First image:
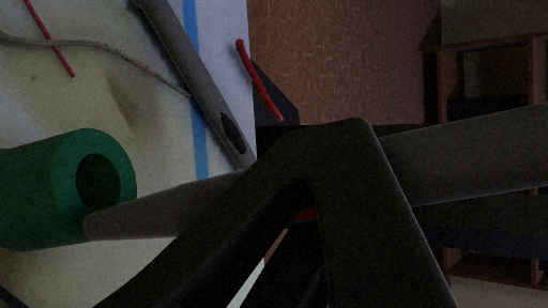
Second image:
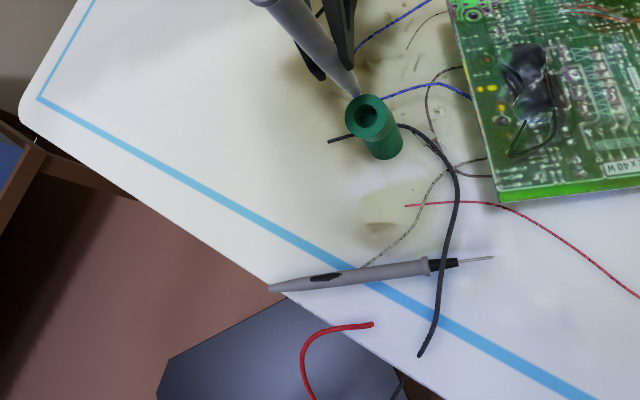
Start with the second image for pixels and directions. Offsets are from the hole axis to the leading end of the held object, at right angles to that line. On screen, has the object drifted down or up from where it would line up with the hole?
Up
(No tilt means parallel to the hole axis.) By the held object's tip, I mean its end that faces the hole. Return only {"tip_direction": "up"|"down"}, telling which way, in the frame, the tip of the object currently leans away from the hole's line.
{"tip_direction": "down"}
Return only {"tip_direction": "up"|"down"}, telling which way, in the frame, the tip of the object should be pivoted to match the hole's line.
{"tip_direction": "up"}
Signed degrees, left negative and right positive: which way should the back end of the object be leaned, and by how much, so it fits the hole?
-2°
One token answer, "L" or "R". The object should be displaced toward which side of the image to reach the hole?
R
